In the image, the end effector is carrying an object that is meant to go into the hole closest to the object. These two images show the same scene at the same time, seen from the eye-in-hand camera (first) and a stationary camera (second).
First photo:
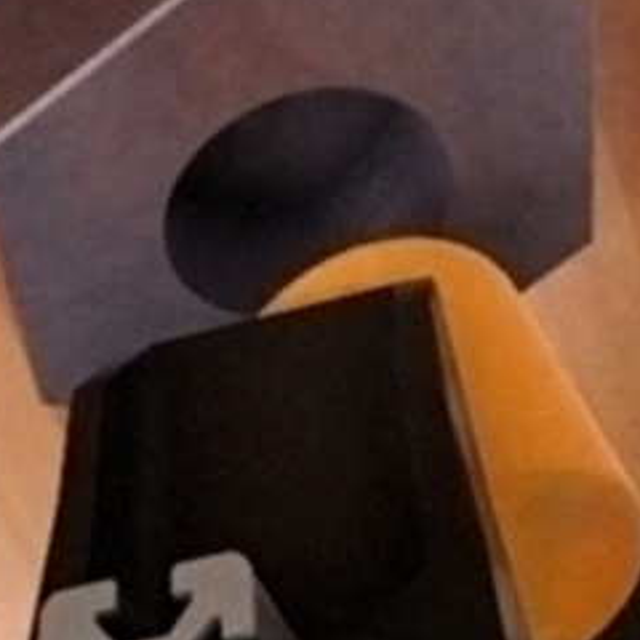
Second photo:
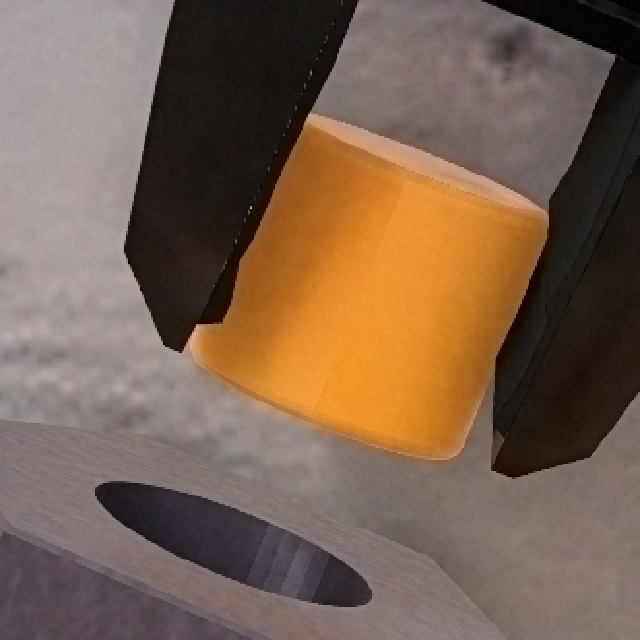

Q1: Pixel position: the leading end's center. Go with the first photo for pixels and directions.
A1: (374, 350)
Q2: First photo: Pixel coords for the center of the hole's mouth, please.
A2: (313, 206)
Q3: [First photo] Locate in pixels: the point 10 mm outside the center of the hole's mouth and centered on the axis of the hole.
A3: (345, 286)
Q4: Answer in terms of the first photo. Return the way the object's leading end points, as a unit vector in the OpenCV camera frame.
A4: [-0.34, -0.53, 0.78]
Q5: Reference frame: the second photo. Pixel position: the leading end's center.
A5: (321, 407)
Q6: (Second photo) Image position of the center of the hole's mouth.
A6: (234, 542)
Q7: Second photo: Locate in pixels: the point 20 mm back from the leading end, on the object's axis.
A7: (400, 210)
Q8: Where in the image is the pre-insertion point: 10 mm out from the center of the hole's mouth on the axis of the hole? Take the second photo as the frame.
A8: (273, 446)
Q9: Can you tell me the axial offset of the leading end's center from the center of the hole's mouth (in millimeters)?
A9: 15 mm
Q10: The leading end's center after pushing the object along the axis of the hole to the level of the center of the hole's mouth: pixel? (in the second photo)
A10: (262, 552)
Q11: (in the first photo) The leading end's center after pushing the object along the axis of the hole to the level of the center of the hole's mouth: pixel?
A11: (322, 225)
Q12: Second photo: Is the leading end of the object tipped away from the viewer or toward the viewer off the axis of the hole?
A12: Toward
